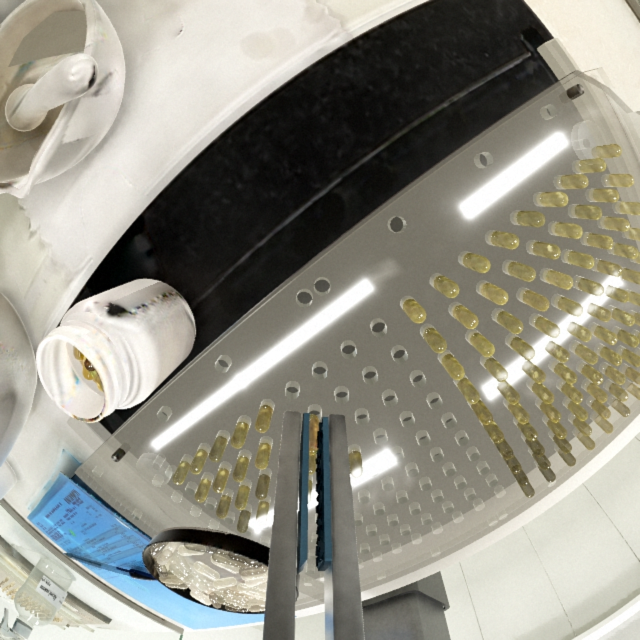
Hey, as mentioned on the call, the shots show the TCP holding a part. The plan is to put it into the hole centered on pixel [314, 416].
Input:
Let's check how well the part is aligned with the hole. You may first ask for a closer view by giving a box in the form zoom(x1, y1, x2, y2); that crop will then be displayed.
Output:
zoom(240, 380, 350, 490)
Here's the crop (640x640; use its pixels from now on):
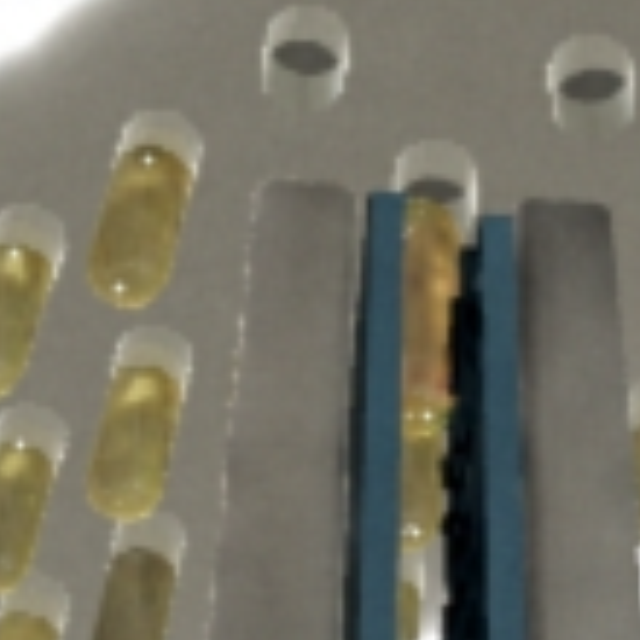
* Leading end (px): [420, 209]
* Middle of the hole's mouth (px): [433, 210]
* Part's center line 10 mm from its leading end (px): [415, 318]
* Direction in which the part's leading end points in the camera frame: [0.02, -0.53, 0.85]
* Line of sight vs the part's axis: 49°
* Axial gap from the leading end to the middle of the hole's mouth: 8.4 mm
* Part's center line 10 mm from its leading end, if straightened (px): [414, 292]
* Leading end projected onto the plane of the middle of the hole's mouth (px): [423, 146]
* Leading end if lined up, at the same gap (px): [430, 274]

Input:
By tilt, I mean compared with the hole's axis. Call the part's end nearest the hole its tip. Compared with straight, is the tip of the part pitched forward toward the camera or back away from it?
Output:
The tip is pitched forward toward the camera.

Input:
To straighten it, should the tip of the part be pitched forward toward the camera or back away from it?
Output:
The tip should be pitched back away from the camera.

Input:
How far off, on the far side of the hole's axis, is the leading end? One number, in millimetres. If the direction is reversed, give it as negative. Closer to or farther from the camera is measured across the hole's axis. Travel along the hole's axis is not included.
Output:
-5.8
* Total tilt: 14°
